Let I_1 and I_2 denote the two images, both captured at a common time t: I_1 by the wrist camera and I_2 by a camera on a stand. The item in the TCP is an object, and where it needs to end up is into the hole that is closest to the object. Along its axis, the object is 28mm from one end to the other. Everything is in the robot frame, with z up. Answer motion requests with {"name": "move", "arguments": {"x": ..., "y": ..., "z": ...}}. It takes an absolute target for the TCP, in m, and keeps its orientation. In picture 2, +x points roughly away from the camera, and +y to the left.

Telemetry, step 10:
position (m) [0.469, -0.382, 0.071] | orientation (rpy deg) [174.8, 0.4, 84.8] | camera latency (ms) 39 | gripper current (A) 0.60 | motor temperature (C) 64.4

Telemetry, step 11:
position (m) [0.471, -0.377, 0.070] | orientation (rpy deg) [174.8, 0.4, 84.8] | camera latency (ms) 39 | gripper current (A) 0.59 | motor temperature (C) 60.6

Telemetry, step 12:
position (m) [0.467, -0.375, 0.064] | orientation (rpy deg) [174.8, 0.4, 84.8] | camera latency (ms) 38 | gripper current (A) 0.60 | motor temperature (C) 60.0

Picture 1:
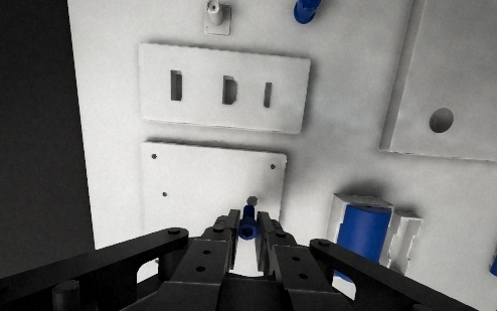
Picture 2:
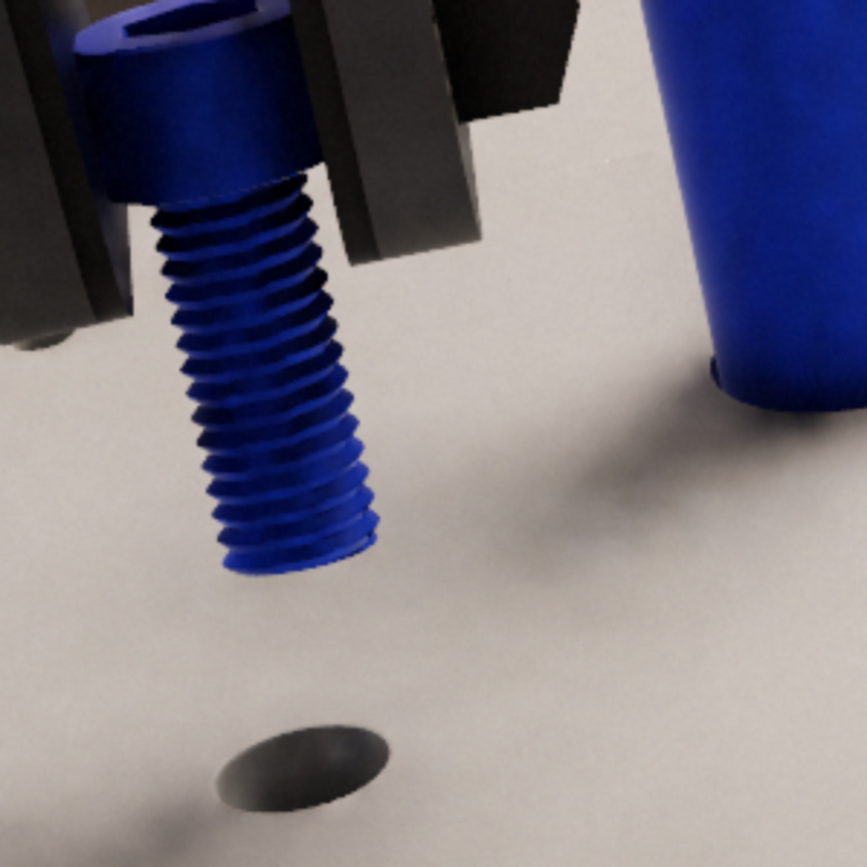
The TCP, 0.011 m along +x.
{"name": "move", "arguments": {"x": 0.478, "y": -0.375, "z": 0.064}}
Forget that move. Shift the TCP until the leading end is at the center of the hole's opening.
{"name": "move", "arguments": {"x": 0.465, "y": -0.372, "z": 0.054}}
